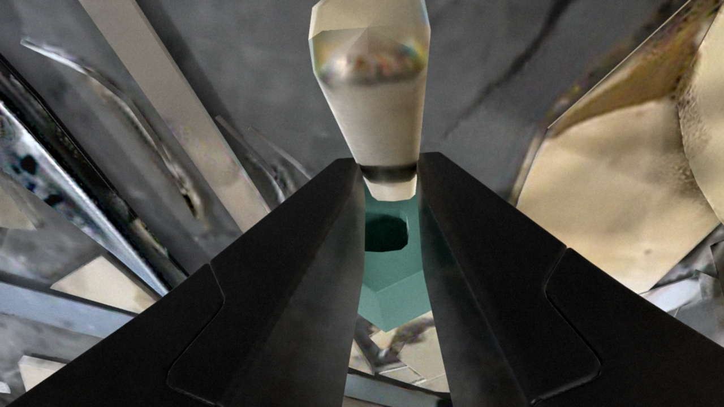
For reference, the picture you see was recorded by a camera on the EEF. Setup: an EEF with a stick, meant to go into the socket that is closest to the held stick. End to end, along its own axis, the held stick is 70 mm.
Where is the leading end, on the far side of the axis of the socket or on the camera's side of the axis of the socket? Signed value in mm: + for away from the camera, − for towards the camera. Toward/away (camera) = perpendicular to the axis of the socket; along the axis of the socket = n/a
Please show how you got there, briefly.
Leading end at (393, 183), socket at (381, 229)
Gap along the axis ≈ 5.8 mm
Pushed straight in, it lands at (394, 194)
Its miss has a component of 33.3 px away from the camera
Scale that way ≈ 3.7 px/mm
Offset = 33.3 / 3.7 = 9.0 mm
=> +9.0
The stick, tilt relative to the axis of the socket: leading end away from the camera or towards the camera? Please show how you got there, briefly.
If it were straight, the stick would be seen about 30° from end-on
It's seen about 11° from end-on
Its rear end leans 30 - 11 = 19° towards the camera, so its leading end points away from the camera
=> Away
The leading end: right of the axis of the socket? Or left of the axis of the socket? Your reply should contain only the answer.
Right
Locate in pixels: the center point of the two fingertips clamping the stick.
(394, 171)
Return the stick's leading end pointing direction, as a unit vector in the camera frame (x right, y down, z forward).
[0.10, 0.14, 0.98]
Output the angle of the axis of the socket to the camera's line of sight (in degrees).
24
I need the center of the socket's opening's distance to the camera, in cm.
11.0 cm
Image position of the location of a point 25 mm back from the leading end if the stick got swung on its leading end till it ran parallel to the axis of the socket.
(388, 117)
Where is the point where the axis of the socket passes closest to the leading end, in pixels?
(379, 219)
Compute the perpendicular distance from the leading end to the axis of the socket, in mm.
9.8
